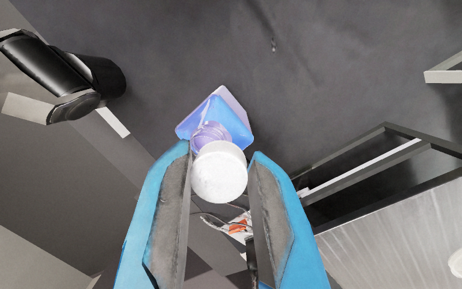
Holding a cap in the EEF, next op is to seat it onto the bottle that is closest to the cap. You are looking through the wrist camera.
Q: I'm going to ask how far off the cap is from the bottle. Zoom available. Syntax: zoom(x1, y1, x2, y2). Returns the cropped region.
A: zoom(170, 90, 280, 200)
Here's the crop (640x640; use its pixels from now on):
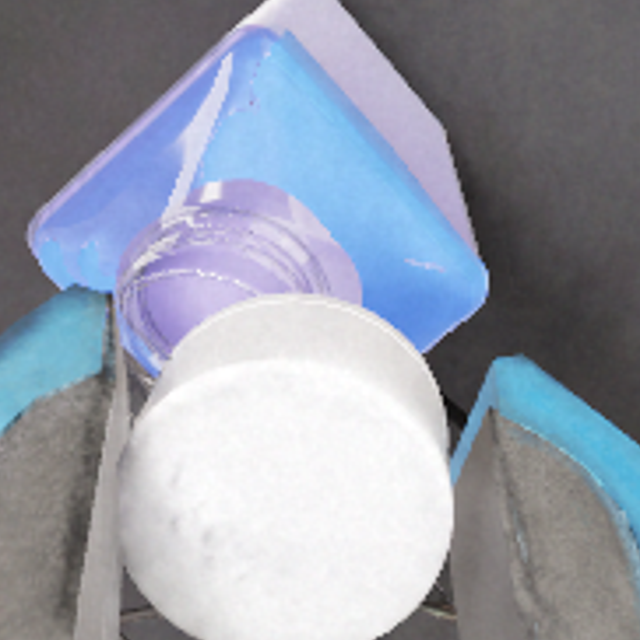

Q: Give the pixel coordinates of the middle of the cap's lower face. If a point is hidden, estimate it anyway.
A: (297, 434)

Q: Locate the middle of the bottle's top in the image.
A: (200, 366)

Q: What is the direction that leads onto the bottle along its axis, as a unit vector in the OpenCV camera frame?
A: [0.03, -0.42, 0.91]

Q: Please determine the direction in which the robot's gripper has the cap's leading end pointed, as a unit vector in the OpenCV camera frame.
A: [0.02, -0.31, 0.95]

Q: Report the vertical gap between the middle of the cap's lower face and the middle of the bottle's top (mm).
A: 19.3

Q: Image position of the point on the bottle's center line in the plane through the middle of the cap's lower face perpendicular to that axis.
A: (174, 432)

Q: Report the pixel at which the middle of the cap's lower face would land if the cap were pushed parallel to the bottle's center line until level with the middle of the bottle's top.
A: (307, 368)

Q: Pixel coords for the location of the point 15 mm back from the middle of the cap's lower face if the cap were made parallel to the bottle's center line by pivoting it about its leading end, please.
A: (286, 499)

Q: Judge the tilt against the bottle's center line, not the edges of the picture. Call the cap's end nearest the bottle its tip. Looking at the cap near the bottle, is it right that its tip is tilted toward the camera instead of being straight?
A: No
